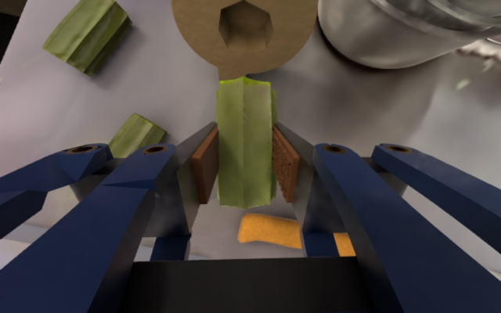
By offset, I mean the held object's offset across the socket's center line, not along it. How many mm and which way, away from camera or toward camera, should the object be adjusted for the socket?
11.7 mm away from the camera.
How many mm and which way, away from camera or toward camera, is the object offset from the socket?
11.7 mm toward the camera.
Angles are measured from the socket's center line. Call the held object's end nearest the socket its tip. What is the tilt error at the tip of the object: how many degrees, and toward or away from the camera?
6° toward the camera
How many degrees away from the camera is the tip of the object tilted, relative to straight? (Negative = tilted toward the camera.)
-6°
